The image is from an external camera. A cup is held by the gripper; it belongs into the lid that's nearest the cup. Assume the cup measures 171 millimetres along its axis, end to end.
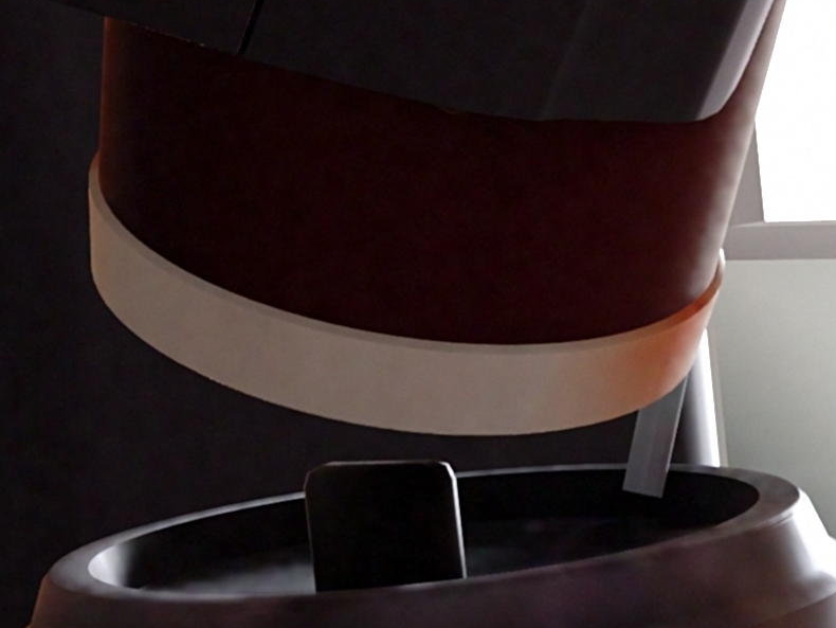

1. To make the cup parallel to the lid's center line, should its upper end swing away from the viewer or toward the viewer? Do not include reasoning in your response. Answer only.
Away

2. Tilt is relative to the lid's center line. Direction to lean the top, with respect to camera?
Away from the camera.

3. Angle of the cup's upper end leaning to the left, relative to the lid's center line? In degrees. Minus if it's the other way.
-14

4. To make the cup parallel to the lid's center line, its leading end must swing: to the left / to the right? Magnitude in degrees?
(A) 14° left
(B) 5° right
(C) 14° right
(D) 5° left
C

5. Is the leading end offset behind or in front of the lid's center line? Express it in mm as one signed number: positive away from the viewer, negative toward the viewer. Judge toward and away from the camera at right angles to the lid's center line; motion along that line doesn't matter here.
0

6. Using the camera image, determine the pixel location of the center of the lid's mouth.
[425, 526]

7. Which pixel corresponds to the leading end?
[396, 300]

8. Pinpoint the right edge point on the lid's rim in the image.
[757, 490]

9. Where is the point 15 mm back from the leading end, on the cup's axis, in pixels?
[416, 168]

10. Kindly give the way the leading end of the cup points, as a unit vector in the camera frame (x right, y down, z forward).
[-0.16, 0.88, 0.45]

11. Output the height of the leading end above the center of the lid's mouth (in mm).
24

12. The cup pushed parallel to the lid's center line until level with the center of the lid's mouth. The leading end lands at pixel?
[421, 527]
